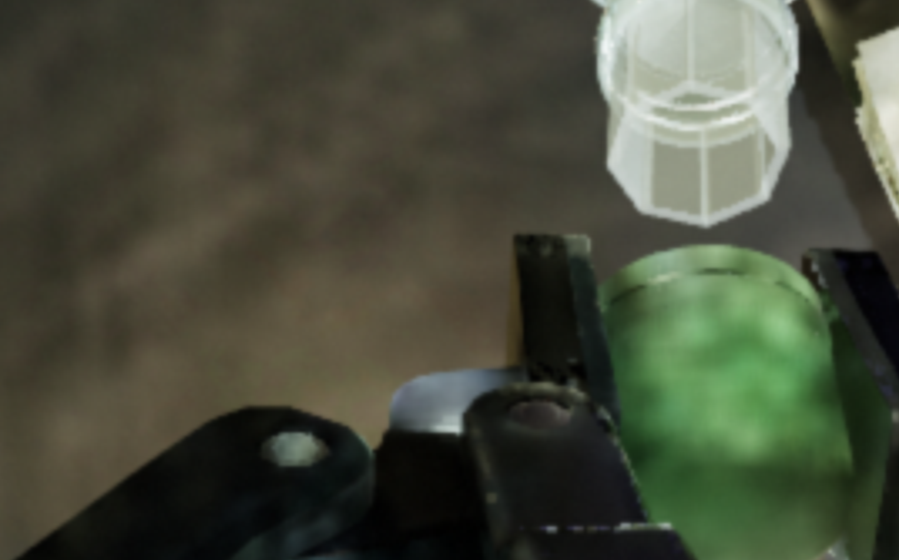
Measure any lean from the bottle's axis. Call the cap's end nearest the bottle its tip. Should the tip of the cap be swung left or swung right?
It should be swung right.
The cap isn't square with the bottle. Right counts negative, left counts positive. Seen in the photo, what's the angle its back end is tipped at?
-5°
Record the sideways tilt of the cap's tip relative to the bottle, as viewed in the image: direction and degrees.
Left, 5°
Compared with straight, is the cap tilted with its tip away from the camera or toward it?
It's tilted with its tip toward the camera.
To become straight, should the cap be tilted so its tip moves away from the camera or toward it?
It should be tilted so its tip moves away from the camera.
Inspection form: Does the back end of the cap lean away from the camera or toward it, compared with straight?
The back end leans 5° away from the camera.
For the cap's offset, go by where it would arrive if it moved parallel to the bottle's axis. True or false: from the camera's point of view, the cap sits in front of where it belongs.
True
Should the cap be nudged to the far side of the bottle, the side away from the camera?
Yes
